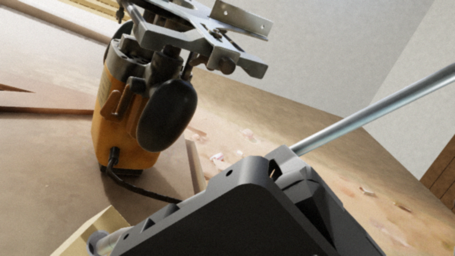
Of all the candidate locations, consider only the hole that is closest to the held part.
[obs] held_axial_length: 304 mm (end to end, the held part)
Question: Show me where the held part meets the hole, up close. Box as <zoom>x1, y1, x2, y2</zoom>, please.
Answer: <zoom>40, 156, 140, 256</zoom>
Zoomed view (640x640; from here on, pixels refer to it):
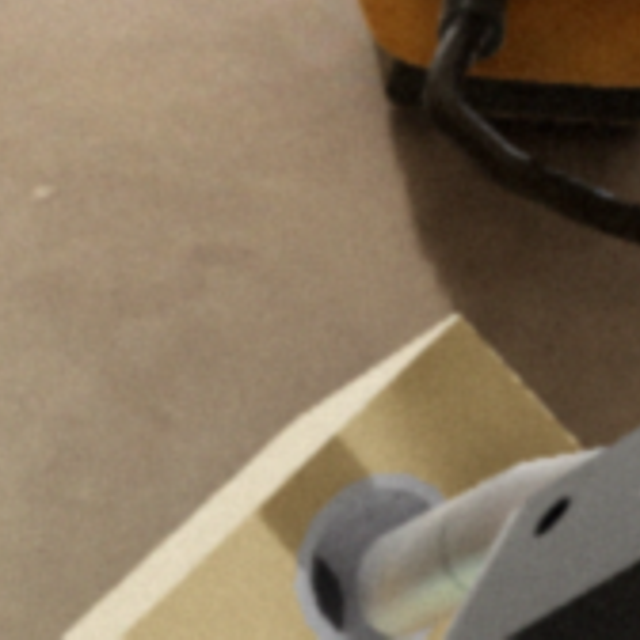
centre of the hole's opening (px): x=382, y=563
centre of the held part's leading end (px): x=403, y=582
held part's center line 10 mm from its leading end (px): x=445, y=560
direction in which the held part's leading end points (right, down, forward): [-0.73, 0.46, 0.52]
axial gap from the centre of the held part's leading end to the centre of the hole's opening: 3.4 mm
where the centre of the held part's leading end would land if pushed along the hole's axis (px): x=391, y=588
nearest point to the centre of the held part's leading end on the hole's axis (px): x=393, y=557
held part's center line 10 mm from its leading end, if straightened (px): x=437, y=564
